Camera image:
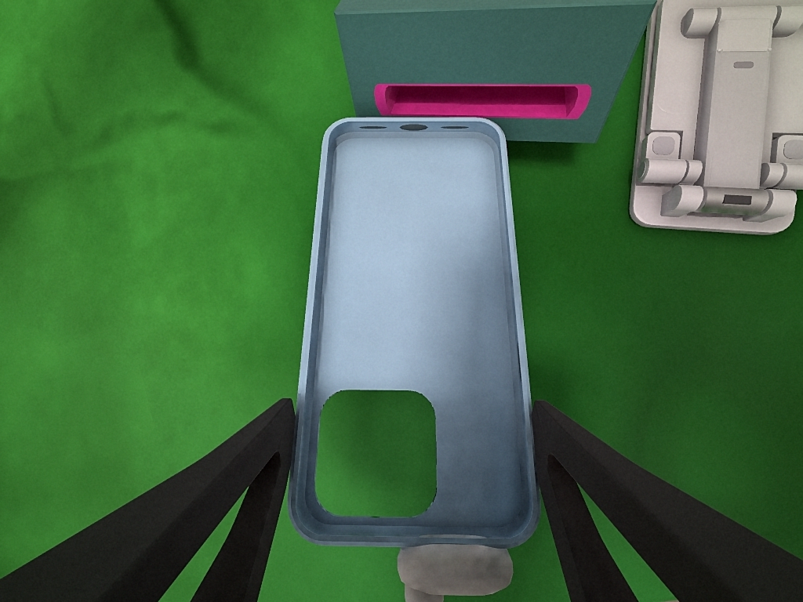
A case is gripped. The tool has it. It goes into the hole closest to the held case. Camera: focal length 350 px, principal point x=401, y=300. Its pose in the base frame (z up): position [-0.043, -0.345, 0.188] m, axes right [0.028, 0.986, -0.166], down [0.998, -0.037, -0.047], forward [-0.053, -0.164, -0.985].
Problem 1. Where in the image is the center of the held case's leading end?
x=413, y=124
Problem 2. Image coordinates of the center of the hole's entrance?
x=476, y=101
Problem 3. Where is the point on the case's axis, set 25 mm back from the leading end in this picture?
x=413, y=174
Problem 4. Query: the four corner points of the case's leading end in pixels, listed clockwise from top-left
x=339, y=114, x=488, y=114, x=483, y=132, x=343, y=132
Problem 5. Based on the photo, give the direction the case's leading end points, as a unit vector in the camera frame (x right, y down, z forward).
[0.01, -0.95, 0.30]
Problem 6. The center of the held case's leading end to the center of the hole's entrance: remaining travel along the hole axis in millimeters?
6.9 mm
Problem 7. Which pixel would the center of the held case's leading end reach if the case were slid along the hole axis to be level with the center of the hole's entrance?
x=416, y=114
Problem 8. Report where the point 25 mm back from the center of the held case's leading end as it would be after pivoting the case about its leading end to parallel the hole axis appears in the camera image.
x=402, y=163
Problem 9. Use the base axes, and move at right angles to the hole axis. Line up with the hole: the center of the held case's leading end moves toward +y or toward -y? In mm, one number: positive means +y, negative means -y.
25.0
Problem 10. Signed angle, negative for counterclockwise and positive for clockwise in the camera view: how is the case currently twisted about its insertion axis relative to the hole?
6°
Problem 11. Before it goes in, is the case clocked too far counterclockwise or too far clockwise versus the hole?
clockwise
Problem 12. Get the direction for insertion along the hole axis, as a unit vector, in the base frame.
[-0.87, 0.13, -0.47]
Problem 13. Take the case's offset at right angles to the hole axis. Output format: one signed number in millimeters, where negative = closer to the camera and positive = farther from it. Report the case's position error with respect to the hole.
10.5
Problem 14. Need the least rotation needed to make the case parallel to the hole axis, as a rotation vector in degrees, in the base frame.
[2, -13, -8]
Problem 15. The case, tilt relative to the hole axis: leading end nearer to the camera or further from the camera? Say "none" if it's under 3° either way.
Nearer
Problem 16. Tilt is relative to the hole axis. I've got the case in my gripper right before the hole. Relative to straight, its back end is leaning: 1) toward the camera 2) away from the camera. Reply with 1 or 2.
2
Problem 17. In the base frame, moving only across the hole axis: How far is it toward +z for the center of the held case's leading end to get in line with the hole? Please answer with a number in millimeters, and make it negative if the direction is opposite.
5.3
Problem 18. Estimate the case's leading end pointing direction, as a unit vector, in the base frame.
[-0.97, -0.01, -0.25]
